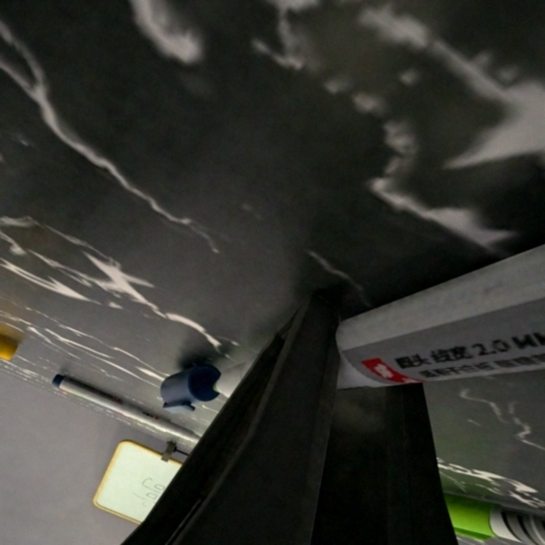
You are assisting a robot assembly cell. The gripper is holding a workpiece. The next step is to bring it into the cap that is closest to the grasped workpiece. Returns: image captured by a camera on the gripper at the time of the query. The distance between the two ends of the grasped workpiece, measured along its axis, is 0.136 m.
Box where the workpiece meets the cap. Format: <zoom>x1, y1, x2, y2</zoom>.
<zoom>160, 330, 260, 430</zoom>
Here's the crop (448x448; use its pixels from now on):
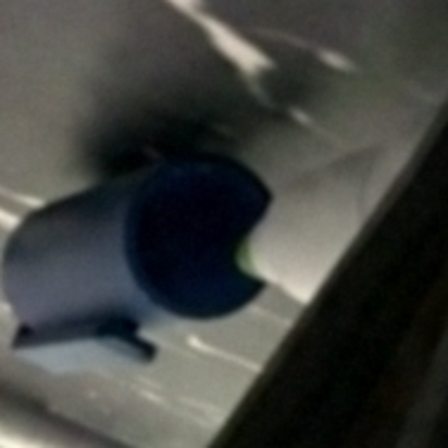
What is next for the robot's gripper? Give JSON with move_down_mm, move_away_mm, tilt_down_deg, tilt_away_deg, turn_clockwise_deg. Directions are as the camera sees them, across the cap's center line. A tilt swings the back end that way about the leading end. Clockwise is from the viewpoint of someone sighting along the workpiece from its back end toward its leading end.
{"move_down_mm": -1.9, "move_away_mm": -1.8, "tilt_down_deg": 0, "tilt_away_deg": 1, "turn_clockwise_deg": 0}
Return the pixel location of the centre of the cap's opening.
(205, 235)
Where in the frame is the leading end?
(246, 256)
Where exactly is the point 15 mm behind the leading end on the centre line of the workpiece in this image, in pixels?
(318, 239)
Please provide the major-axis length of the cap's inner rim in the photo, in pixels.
147 px
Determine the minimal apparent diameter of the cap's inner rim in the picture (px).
137 px
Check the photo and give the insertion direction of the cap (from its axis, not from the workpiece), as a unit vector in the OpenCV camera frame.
[-0.40, 0.28, 0.87]
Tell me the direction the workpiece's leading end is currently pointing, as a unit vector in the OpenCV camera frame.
[-0.39, 0.29, 0.87]
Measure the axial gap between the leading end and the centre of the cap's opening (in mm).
2.2 mm
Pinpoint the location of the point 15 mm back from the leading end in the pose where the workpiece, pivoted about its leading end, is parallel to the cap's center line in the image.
(321, 240)
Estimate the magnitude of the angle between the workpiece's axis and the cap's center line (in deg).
0.7 degrees
